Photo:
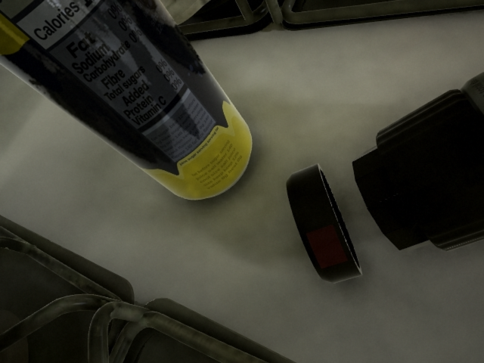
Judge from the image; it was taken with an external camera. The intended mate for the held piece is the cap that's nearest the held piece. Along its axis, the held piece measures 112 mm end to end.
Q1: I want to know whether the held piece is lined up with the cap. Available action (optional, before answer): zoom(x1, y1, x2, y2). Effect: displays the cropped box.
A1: zoom(264, 100, 484, 320)
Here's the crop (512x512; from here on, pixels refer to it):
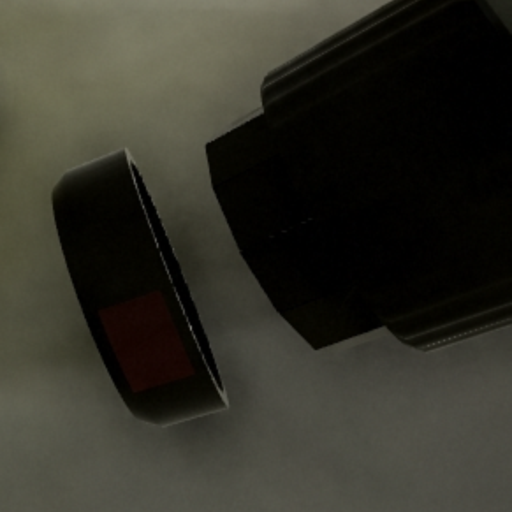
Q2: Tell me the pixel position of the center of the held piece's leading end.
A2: (273,237)
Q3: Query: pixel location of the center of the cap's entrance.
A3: (176,272)
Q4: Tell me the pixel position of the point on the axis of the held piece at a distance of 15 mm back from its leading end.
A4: (376,191)
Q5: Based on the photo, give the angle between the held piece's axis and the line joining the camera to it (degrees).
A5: 76
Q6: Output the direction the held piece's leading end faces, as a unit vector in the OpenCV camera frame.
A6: [-0.71, 0.45, 0.54]
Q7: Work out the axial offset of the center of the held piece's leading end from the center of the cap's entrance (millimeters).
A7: 14.8
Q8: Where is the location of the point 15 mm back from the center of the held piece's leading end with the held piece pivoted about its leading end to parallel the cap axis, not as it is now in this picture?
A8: (380,201)
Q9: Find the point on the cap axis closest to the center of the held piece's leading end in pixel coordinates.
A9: (273,239)
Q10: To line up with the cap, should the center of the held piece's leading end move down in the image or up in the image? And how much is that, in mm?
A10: 0.2 mm down
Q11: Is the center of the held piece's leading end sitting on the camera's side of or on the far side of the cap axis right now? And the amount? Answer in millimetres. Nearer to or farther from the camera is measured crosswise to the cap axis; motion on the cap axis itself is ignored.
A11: Hard to tell from this view: somewhere between 16.0 mm to the camera's side and 7.0 mm to the far side. I'd look again from closer, or from another side.
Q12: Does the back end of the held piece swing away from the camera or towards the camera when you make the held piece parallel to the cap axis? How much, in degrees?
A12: 19 degrees away
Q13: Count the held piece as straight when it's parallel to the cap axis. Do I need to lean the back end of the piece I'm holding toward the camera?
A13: No.
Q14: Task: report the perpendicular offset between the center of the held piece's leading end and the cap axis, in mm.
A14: 0.6
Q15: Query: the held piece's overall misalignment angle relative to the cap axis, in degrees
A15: 19
